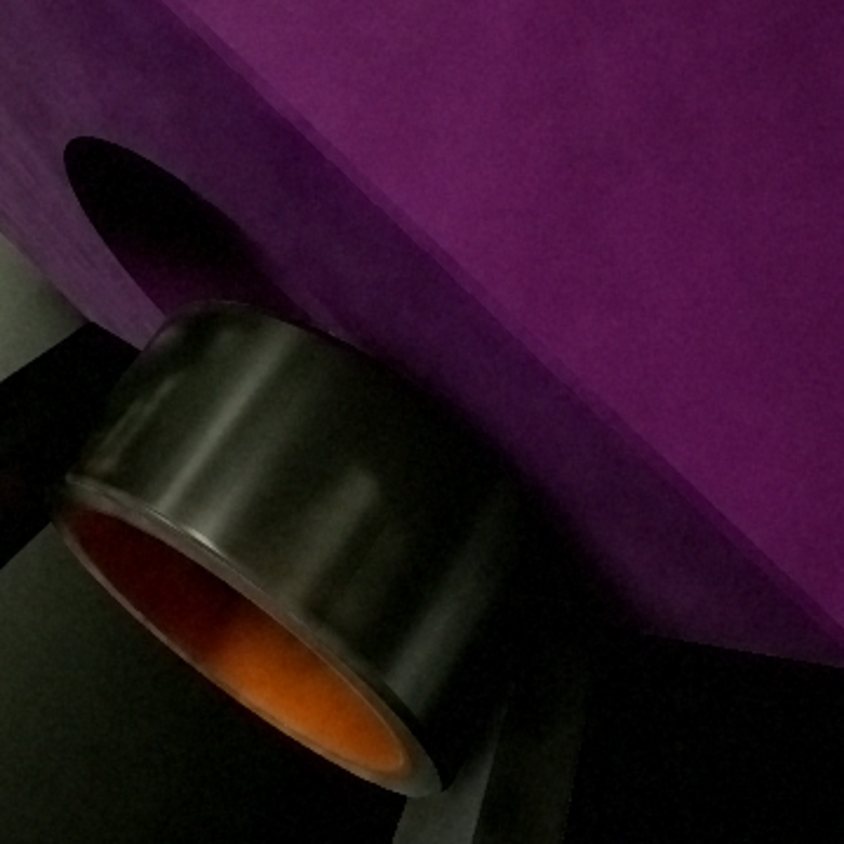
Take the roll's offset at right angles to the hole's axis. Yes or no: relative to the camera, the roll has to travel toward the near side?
No
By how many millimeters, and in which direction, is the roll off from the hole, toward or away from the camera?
7 mm toward the camera
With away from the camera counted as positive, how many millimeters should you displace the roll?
7 mm
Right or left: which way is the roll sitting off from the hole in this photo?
right
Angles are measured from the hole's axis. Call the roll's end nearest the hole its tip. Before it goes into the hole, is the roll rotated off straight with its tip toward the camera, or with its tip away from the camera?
It's rotated with its tip away from the camera.
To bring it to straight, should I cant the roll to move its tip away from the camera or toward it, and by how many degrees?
Tip toward the camera, 9°
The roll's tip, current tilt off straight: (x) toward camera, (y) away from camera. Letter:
y
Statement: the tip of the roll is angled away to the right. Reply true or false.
false
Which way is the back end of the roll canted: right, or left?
It's canted right.
